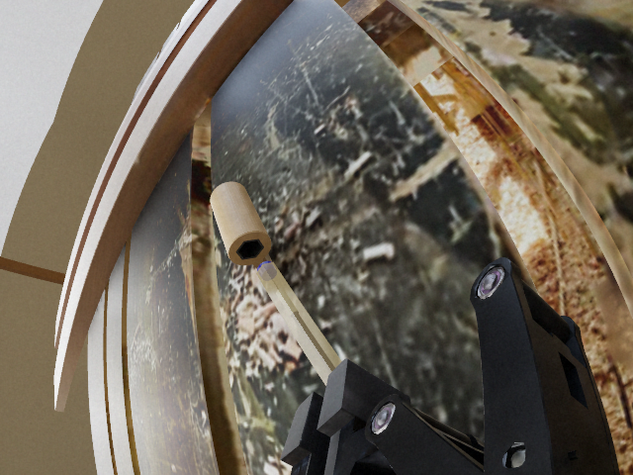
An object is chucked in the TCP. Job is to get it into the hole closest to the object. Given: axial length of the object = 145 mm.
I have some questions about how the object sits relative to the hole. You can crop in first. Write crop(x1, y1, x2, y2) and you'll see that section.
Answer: crop(180, 200, 350, 370)
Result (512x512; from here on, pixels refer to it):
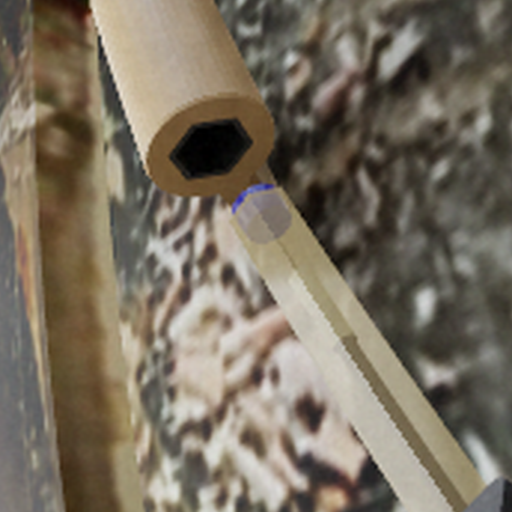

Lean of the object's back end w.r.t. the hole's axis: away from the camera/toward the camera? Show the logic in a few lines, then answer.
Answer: If it were straight, the object would be seen about 51° from end-on
It's seen about 48° from end-on
Its back end leans 51 - 48 = 3° toward the camera, so its leading end points away from the camera
Answer: Toward

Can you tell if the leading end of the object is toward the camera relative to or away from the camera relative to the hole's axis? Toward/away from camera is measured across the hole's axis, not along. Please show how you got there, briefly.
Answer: Leading end at [255, 202], hole at [211, 149]
Gap along the axis ≈ 15.5 mm
Pushed straight in, it lands at [214, 111]
Its miss has a component of 33.8 px toward the camera
Scale that way ≈ 5.6 px/mm
Offset = 33.8 / 5.6 = 6.0 mm
Answer: Toward

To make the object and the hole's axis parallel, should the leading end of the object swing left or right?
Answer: Right
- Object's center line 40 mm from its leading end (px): [441, 488]
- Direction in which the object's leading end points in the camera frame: [-0.50, -0.57, 0.66]
